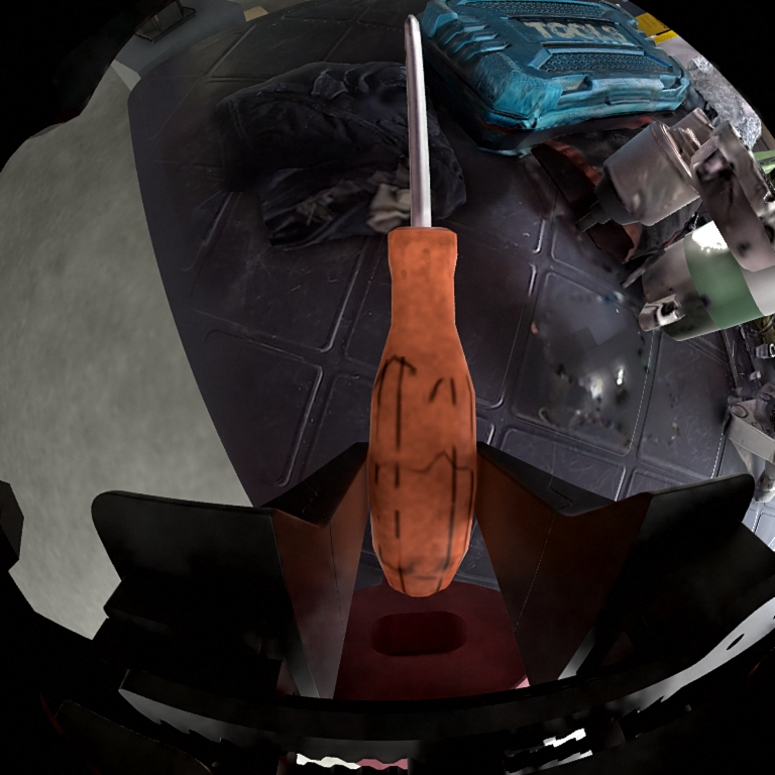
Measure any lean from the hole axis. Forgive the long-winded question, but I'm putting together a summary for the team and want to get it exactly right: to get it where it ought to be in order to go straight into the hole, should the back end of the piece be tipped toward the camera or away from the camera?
Away
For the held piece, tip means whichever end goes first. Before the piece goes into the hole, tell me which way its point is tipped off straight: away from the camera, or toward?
Away
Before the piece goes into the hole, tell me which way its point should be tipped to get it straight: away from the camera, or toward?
Toward
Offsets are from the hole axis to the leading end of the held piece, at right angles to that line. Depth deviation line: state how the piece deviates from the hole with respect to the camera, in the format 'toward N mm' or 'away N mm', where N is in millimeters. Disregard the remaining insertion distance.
away 8.5 mm
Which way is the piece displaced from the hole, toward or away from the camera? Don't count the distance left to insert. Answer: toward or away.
away
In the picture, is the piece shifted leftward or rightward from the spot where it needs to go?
It's shifted rightward.
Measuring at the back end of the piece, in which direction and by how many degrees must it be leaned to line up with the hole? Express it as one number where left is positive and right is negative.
+3°
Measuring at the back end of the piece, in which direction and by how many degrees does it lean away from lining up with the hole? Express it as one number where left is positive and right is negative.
-3°
